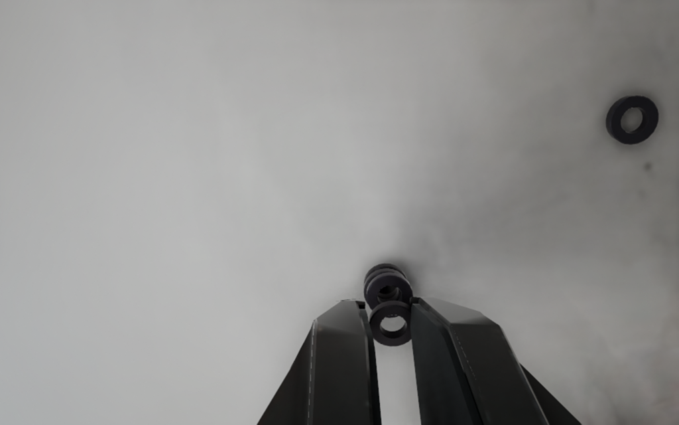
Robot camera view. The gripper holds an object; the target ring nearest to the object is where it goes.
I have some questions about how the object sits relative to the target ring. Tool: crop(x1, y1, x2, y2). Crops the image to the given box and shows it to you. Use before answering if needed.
crop(330, 250, 460, 380)
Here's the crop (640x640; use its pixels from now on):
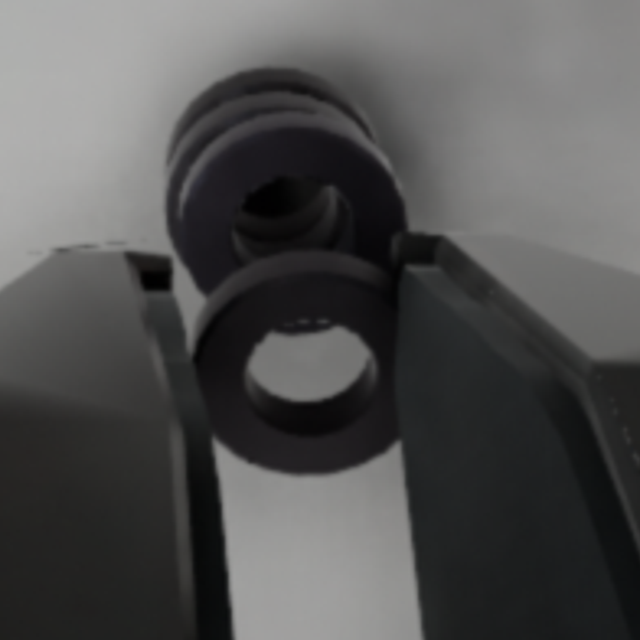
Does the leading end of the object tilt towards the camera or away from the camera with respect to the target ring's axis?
Towards
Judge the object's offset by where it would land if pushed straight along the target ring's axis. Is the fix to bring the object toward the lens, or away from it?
Toward the lens, 2 mm.
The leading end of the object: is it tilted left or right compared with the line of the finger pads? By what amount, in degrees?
0°
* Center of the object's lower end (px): (306, 348)
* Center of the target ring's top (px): (294, 235)
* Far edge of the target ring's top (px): (311, 338)
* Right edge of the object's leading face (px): (425, 330)
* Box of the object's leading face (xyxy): [188, 245, 425, 448]
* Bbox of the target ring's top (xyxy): [180, 129, 409, 338]
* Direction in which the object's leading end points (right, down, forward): [0.01, -0.37, 0.93]
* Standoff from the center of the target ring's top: 0.005 m
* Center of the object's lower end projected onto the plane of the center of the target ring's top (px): (296, 289)
